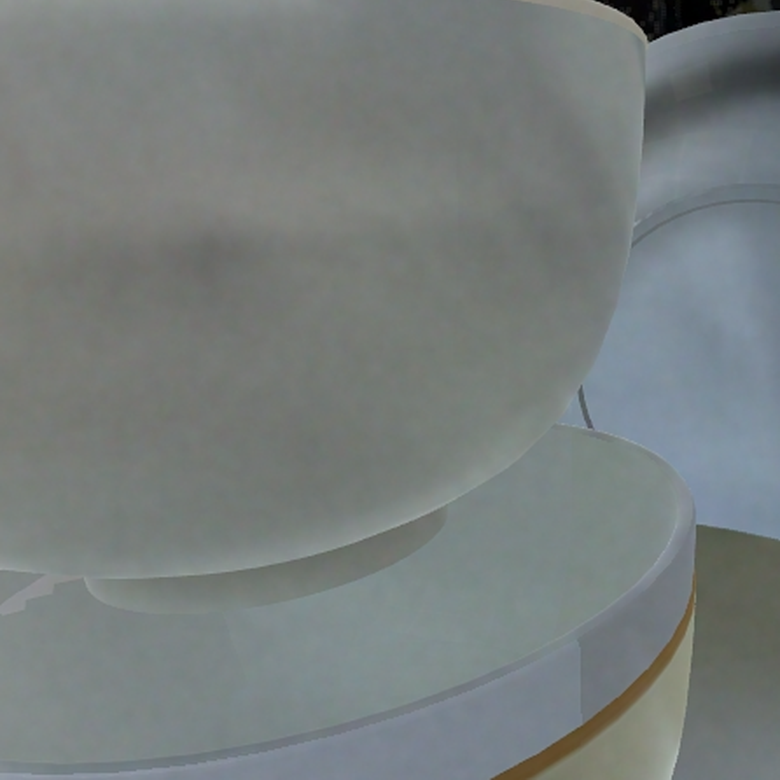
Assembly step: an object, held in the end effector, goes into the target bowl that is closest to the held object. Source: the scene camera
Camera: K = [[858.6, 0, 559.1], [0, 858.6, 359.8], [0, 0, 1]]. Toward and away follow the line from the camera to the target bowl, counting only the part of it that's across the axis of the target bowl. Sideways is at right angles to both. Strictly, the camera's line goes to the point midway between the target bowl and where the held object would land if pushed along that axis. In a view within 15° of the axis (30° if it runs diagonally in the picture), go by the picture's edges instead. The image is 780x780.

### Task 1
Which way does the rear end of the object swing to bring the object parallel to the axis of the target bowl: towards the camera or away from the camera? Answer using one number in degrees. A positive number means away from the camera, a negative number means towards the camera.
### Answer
-1

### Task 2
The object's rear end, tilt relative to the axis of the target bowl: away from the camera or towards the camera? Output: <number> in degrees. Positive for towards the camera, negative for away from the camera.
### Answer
-1

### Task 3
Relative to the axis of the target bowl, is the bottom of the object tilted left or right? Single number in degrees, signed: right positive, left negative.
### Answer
-1

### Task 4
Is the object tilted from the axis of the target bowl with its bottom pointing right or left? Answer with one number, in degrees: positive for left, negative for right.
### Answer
+1

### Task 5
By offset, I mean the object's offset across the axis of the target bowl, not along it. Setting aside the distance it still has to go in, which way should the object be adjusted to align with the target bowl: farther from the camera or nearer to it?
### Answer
Farther

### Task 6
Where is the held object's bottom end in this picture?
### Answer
(277, 532)

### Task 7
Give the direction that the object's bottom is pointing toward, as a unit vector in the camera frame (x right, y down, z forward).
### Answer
[0.09, 0.98, 0.18]

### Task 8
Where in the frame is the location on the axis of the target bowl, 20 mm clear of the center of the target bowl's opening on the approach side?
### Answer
(294, 399)

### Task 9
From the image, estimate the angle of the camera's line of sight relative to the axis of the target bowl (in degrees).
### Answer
69

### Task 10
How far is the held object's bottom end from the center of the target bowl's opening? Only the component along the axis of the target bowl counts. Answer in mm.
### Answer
2.2 mm

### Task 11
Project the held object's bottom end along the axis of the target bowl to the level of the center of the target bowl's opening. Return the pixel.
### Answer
(280, 547)
